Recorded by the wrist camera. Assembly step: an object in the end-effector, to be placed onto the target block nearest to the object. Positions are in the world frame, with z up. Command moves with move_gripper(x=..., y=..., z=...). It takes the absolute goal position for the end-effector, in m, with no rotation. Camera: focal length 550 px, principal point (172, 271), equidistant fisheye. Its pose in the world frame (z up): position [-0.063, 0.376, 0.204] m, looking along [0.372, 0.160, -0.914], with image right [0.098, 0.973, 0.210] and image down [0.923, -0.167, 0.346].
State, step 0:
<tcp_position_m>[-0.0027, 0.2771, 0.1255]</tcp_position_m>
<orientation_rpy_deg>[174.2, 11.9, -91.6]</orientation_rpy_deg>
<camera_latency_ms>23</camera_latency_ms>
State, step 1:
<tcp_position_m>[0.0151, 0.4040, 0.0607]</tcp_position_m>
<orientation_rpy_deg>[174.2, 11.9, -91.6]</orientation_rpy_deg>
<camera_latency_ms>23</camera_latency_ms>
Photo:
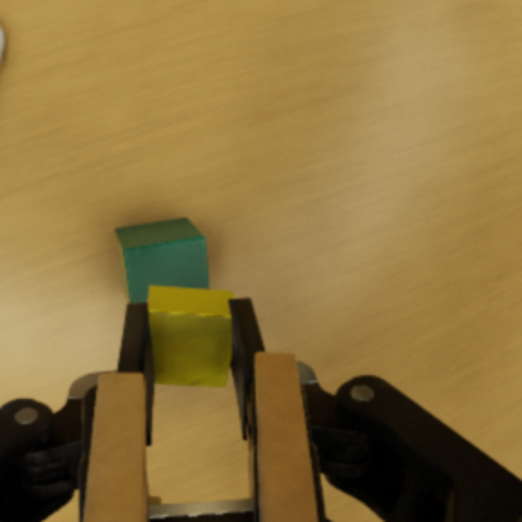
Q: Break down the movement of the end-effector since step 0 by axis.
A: [0.0178, 0.1269, -0.0648]

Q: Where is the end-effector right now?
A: [0.0151, 0.4040, 0.0607]

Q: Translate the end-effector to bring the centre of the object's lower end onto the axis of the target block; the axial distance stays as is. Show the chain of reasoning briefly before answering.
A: Now at [0.0151, 0.4040, 0.0607]
Move by [-0.0044, 0.0004, 0.0000]
x: 0.0151 - 0.0044 = 0.0107
y: 0.4040 + 0.0004 = 0.4044
z: 0.0607 + 0.0000 = 0.0607
=> move_gripper(x=0.0107, y=0.4044, z=0.0607)
